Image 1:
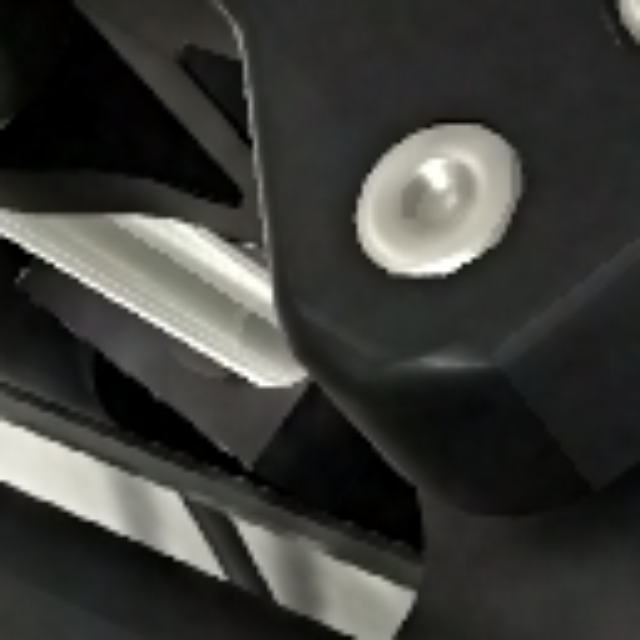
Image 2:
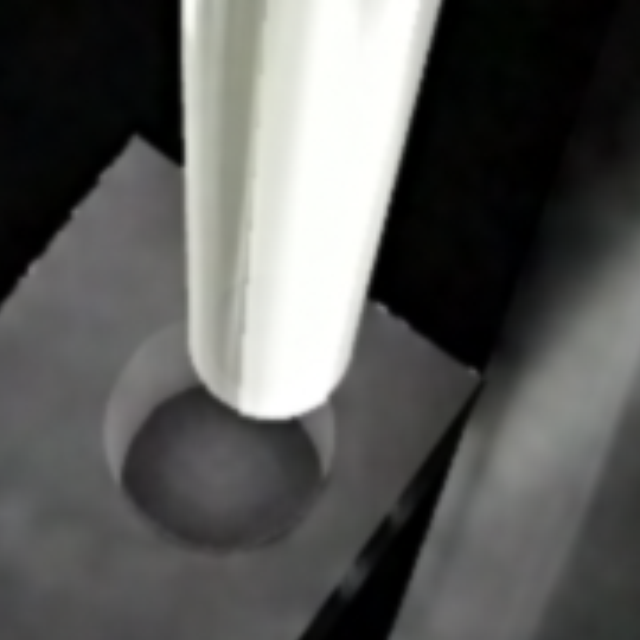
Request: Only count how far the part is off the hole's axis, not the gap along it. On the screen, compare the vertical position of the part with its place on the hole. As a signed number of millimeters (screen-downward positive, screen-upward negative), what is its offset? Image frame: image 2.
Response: -5.7 mm
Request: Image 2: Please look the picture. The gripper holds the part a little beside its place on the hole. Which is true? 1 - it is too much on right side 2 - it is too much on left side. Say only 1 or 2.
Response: 1
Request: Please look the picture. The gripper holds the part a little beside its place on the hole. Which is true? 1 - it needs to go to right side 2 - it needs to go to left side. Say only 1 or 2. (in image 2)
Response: 2
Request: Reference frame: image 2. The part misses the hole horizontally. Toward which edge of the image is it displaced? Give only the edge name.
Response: right
